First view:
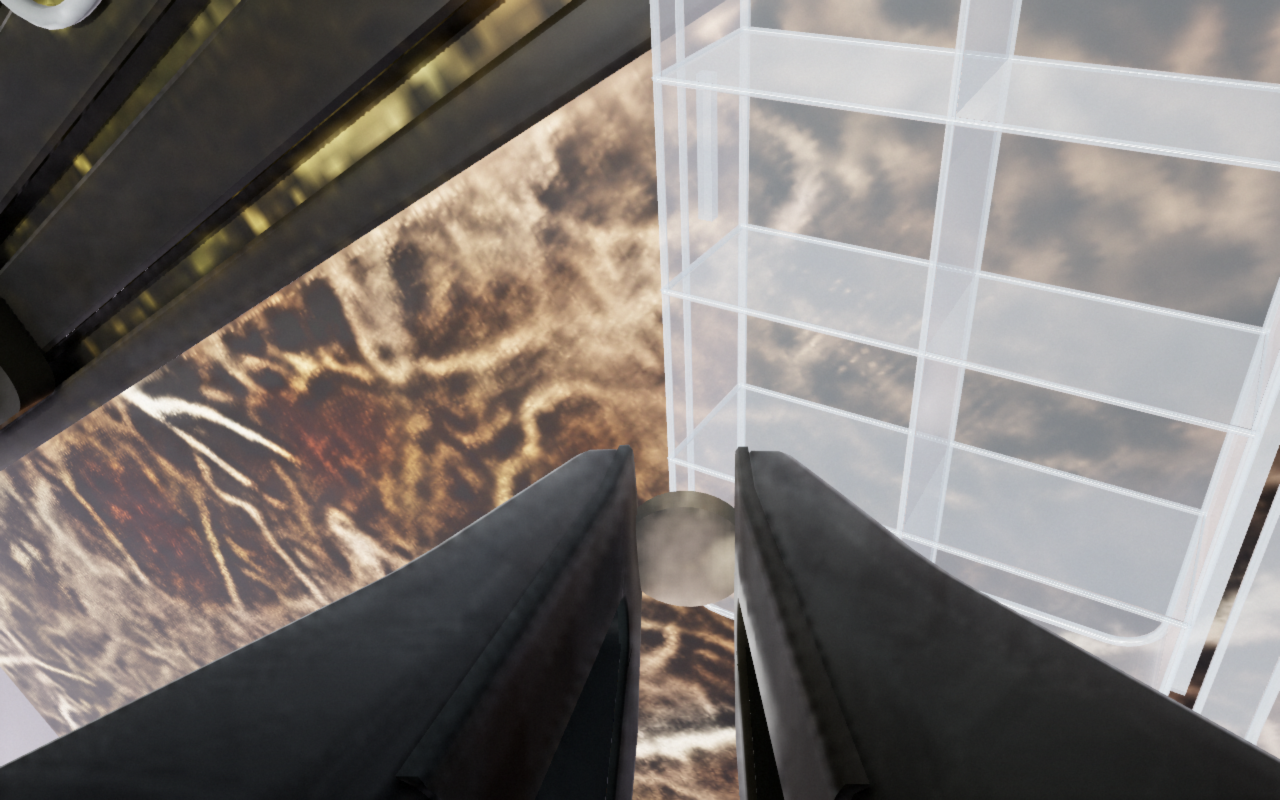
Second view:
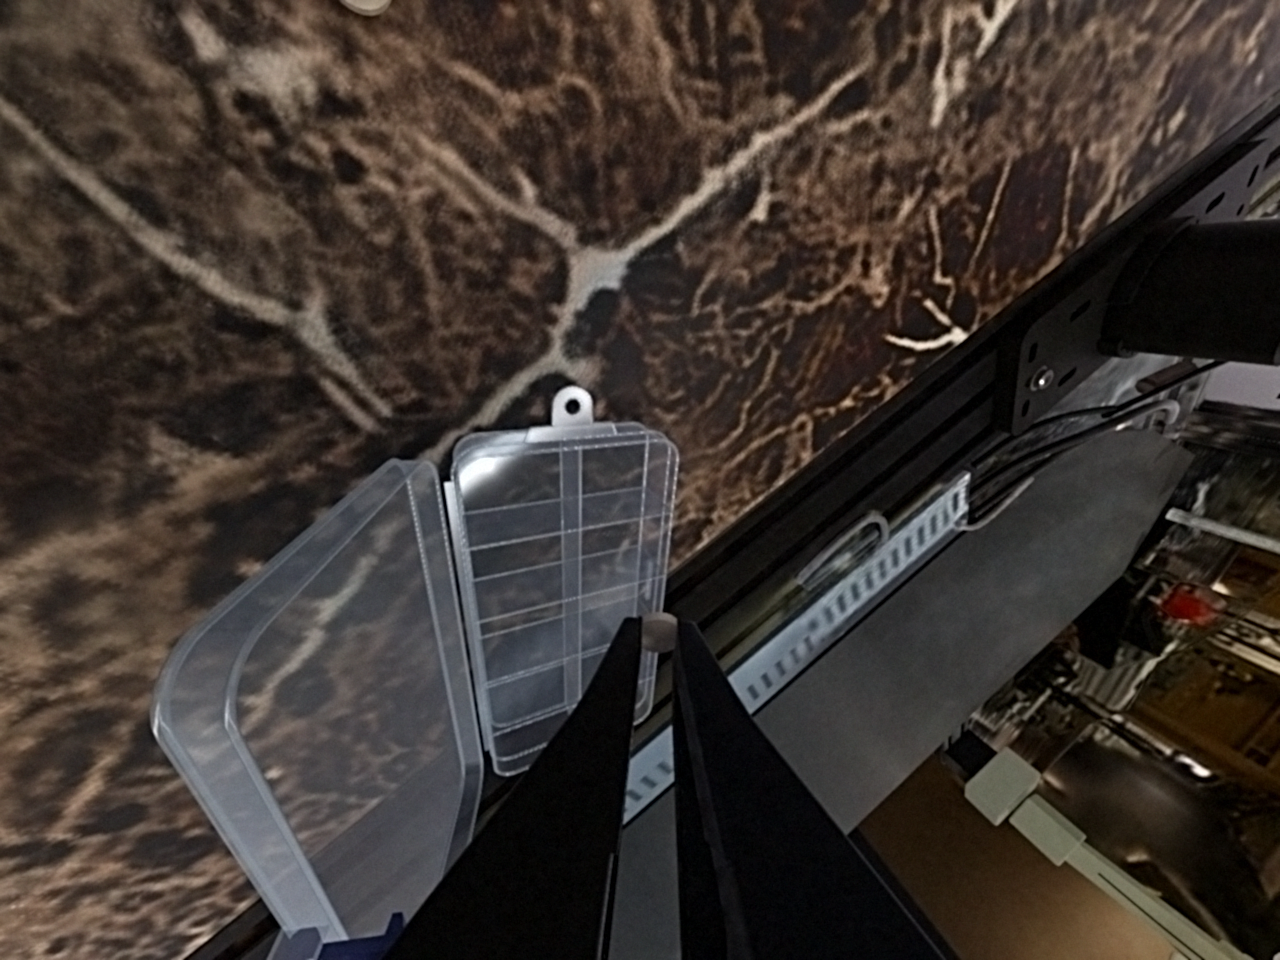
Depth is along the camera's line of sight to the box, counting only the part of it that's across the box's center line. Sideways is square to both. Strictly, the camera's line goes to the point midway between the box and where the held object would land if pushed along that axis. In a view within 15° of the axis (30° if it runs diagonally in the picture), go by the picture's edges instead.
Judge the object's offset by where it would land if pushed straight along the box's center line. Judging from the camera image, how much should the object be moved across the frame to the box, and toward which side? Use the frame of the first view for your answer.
13.9 mm toward the left

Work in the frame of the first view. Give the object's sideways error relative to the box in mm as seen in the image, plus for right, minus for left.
+13.9 mm

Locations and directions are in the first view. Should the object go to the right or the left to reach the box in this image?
The left

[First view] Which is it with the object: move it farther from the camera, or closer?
Move it closer to the camera, 15.7 mm.

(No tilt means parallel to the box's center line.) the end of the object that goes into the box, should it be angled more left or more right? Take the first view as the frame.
right

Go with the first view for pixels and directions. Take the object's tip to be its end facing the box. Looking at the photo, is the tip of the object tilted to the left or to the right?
To the left.

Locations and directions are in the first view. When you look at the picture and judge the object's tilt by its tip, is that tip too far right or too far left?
The tip is too far left.

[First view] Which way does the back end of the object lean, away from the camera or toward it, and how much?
Toward the camera, 18 degrees.
